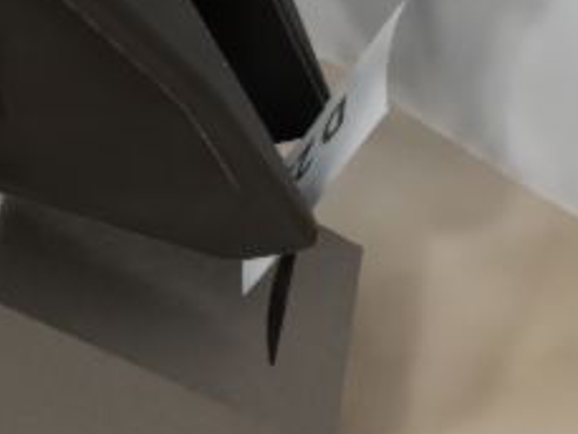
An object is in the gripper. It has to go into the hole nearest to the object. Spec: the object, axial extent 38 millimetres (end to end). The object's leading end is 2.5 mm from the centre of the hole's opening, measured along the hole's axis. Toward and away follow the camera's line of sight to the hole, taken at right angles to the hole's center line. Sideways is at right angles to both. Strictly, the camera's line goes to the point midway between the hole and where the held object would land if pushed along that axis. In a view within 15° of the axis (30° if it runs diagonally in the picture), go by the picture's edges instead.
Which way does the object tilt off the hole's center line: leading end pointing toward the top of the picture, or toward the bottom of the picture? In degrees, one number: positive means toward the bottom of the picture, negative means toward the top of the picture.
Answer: 6

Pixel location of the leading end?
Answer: (246, 240)

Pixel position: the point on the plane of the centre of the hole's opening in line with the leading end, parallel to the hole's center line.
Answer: (236, 250)

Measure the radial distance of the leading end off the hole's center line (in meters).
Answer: 0.008 m
